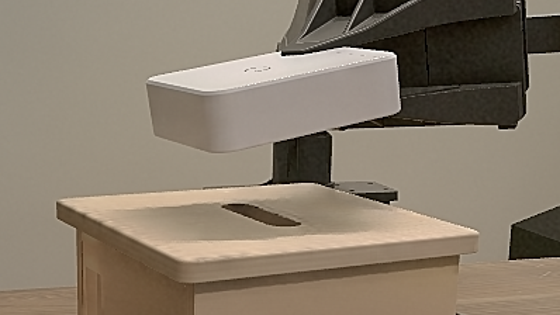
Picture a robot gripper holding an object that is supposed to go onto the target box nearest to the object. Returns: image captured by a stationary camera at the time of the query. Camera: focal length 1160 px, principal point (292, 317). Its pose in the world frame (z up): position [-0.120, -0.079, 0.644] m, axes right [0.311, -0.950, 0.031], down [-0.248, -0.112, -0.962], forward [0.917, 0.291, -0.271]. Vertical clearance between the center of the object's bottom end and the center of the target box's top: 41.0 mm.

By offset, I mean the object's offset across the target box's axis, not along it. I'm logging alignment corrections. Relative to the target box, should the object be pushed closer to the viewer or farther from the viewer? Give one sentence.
It should be pushed closer to the viewer.

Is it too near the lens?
No

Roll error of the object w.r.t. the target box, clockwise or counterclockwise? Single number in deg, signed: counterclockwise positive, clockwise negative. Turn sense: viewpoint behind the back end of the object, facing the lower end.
-1

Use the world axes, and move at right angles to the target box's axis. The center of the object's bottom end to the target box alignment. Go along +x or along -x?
-x

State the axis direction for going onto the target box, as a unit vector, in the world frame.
[0.00, 0.00, -1.00]

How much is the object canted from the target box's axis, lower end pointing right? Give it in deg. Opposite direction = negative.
8

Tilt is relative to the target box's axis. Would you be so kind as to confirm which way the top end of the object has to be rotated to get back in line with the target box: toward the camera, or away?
Away

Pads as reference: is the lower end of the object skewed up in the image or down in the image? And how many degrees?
Down, 90°

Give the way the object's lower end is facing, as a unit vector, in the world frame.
[0.13, -0.11, -0.99]

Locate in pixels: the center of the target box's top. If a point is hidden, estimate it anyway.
(259, 214)

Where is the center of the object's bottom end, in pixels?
(276, 124)

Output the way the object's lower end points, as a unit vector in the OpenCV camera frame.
[0.12, 0.93, 0.35]

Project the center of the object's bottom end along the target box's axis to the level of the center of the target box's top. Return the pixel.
(273, 210)

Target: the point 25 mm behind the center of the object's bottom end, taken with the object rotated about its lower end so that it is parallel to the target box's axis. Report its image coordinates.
(277, 70)
